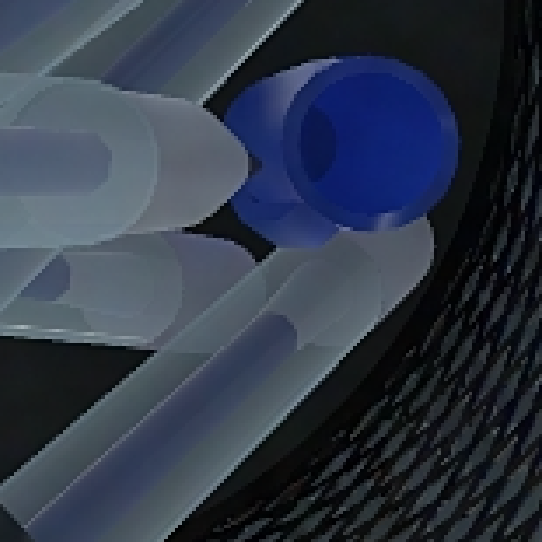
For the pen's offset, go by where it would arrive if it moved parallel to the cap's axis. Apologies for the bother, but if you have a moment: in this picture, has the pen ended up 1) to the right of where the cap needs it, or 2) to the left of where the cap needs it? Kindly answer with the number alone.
2
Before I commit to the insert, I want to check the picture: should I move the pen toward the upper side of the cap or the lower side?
Move it toward the upper side in the picture.
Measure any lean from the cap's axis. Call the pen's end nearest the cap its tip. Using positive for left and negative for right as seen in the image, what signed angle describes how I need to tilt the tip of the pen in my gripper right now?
25°
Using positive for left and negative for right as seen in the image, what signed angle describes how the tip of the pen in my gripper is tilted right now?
-25°
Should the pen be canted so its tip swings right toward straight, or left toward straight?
Left
